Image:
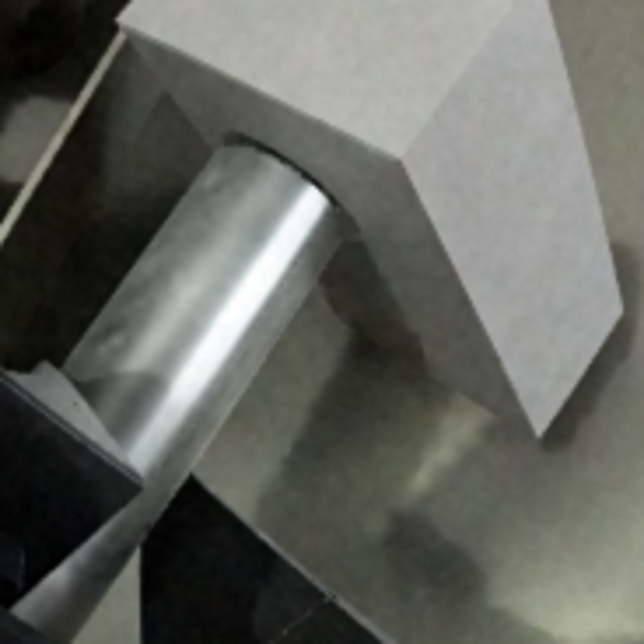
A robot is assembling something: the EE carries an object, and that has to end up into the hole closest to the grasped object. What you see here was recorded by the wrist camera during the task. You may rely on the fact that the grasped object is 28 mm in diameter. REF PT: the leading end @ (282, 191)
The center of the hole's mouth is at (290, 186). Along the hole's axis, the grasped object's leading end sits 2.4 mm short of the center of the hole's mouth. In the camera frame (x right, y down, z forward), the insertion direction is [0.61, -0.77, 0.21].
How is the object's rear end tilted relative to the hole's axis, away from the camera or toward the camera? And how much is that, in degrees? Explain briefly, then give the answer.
If it were straight, the object would be seen about 77° from end-on
It's seen about 69° from end-on
Its rear end leans 77 - 69 = 8° toward the camera, so its leading end points away from the camera
So: 8° toward

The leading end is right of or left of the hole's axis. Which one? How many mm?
0.7 mm left
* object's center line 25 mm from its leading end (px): (207, 300)
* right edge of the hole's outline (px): (359, 239)
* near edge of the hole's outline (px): (303, 170)
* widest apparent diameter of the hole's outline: 174 px
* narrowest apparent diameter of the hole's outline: 39 px
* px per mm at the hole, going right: 5.4
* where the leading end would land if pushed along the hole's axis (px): (290, 181)
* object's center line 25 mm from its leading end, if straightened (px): (199, 299)
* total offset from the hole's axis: 3.5 mm
